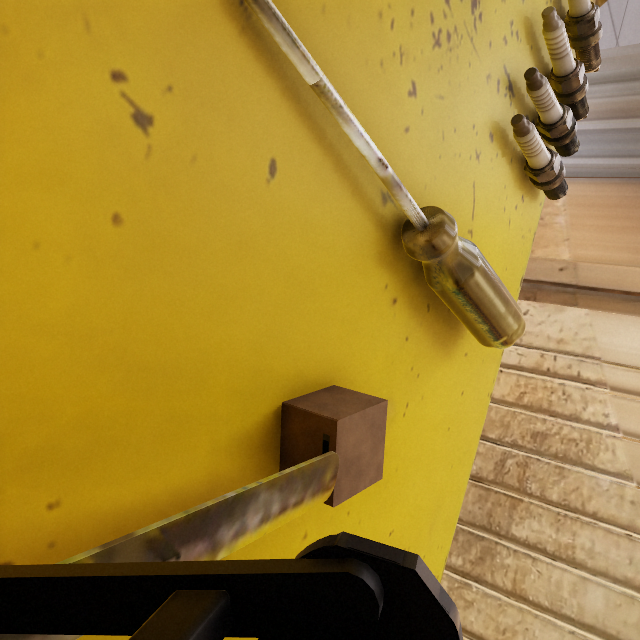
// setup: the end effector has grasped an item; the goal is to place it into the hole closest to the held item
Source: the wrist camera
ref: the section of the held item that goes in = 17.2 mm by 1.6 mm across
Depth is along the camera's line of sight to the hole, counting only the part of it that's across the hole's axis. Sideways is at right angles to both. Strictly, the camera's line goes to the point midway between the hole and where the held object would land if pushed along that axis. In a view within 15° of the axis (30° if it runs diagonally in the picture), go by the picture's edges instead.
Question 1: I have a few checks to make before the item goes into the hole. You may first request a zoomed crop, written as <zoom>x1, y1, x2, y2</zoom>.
<zoom>130, 360, 380, 610</zoom>
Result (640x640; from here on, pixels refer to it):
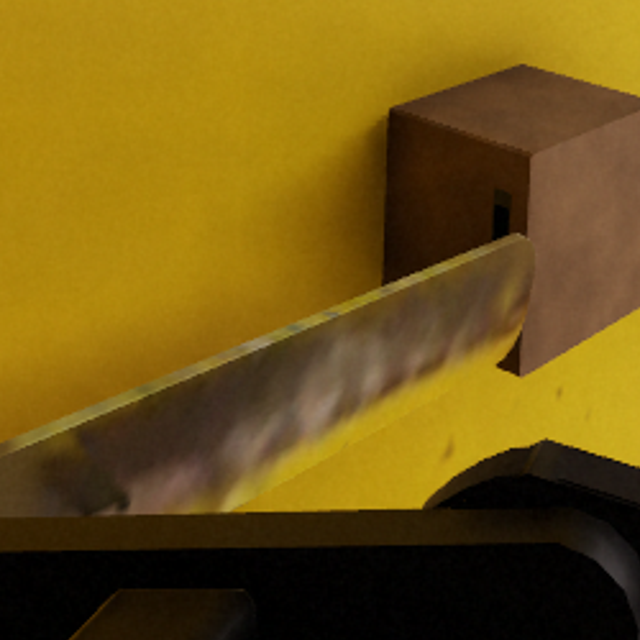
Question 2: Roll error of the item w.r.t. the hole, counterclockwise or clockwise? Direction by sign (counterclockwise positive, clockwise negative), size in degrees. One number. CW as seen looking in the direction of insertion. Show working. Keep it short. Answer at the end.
Across its leading end, its midline runs from (518, 332) to (535, 243)
Matched to the hole, that would run from (520, 333) to (532, 243)
So it's rolled about 4° clockwise
Final answer: -4
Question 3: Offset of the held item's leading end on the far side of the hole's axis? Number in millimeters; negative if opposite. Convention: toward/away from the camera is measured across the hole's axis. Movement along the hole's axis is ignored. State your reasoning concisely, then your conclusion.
Leading end at (526, 288), hole at (498, 269)
Gap along the axis ≈ 1.1 mm
Pushed straight in, it lands at (531, 285)
Its miss has a component of 22.8 px toward the camera
Scale that way ≈ 5.45 px/mm
Offset = 22.8 / 5.45 = 4.2 mm
Final answer: -4.2
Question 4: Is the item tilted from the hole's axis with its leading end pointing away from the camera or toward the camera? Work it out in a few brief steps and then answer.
If it were straight, the item would be seen about 43° from end-on
It's seen about 32° from end-on
Its tail end leans 43 - 32 = 11° toward the camera, so its leading end points away from the camera
Final answer: away
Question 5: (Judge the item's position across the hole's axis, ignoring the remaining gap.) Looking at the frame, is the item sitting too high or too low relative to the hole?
Too low
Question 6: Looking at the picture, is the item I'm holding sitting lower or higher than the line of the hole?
lower
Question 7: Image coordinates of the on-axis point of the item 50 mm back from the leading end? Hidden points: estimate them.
(293, 397)
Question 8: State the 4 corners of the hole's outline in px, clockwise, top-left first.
(494, 203), (508, 208), (502, 334), (488, 328)
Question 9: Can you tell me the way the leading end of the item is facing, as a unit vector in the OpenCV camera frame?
[0.50, 0.00, 0.86]
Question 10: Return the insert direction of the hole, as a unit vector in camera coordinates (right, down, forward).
[0.63, -0.12, 0.77]
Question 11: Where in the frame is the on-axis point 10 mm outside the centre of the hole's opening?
(450, 293)
